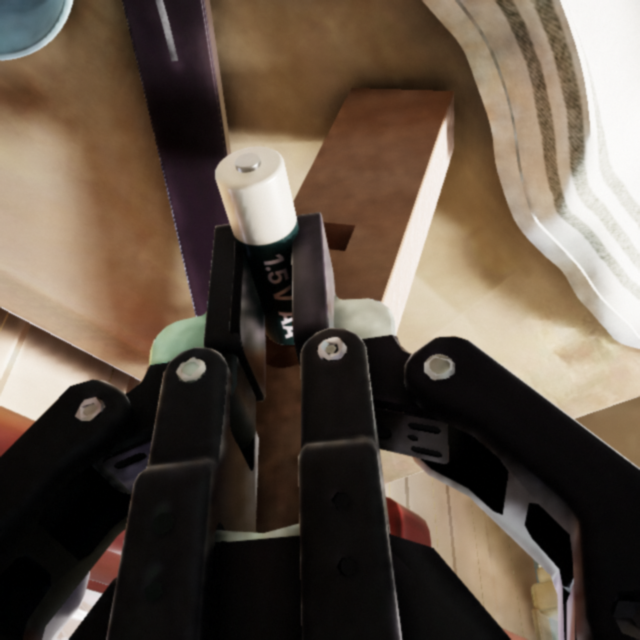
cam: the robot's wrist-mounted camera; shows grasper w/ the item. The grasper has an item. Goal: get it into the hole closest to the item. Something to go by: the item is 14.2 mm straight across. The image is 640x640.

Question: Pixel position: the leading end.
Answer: (292, 326)
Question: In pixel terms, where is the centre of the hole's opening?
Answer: (285, 343)
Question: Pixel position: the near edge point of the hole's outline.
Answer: (292, 366)
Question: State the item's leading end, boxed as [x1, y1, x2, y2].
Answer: [265, 306, 319, 348]
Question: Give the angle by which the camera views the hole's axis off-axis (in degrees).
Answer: 40°
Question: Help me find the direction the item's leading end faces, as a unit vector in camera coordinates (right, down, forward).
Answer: [0.15, 0.67, 0.73]
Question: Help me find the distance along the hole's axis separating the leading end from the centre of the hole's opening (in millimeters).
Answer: 3 mm
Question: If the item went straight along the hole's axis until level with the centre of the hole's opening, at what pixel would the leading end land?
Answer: (294, 333)
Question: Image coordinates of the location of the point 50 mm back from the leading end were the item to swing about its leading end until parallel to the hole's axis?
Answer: (246, 166)
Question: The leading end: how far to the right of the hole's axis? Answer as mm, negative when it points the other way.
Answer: 3
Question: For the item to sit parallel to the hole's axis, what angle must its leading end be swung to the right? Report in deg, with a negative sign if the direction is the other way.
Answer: 1
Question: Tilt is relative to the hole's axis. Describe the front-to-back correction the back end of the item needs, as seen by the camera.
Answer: Leaning toward the camera
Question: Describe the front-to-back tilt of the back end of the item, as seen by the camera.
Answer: Leaning away from the camera
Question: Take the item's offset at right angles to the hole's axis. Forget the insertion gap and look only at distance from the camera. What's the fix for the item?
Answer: Move it toward the camera.
